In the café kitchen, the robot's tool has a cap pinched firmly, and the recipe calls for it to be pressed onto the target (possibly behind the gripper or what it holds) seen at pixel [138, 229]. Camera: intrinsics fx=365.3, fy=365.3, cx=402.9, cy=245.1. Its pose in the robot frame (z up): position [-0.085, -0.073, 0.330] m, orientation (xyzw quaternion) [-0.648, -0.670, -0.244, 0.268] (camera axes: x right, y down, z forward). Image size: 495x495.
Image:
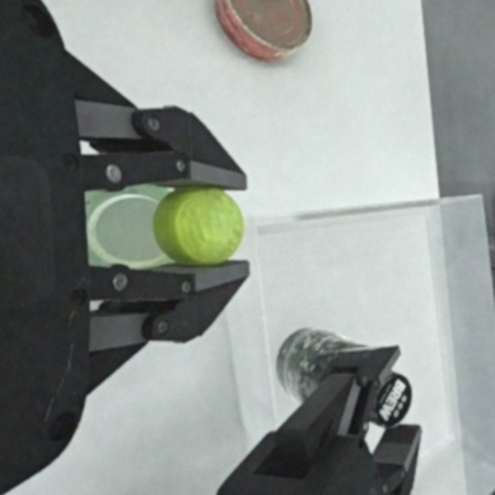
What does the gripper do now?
Tilt the cap's tail end 21° left, pivoting on its leading end. Shift the cap 15 mm left and 1 mm down in the image. Then slide it straight on.
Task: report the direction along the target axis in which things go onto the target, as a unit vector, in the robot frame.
[0.00, 0.00, -1.00]
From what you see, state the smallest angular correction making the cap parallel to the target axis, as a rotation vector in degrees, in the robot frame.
[21, -1, 0]
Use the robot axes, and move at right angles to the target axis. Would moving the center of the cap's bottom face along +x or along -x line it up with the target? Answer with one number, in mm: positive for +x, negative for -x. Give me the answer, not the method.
1
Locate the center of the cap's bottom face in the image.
[193, 226]
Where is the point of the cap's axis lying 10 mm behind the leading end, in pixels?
[210, 225]
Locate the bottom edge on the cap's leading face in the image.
[192, 265]
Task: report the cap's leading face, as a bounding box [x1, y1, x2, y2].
[151, 186, 228, 265]
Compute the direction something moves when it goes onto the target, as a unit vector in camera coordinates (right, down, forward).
[-0.68, 0.02, 0.74]
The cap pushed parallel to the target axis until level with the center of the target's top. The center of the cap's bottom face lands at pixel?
[183, 228]
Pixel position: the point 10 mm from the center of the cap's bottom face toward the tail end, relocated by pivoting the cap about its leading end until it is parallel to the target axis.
[200, 224]
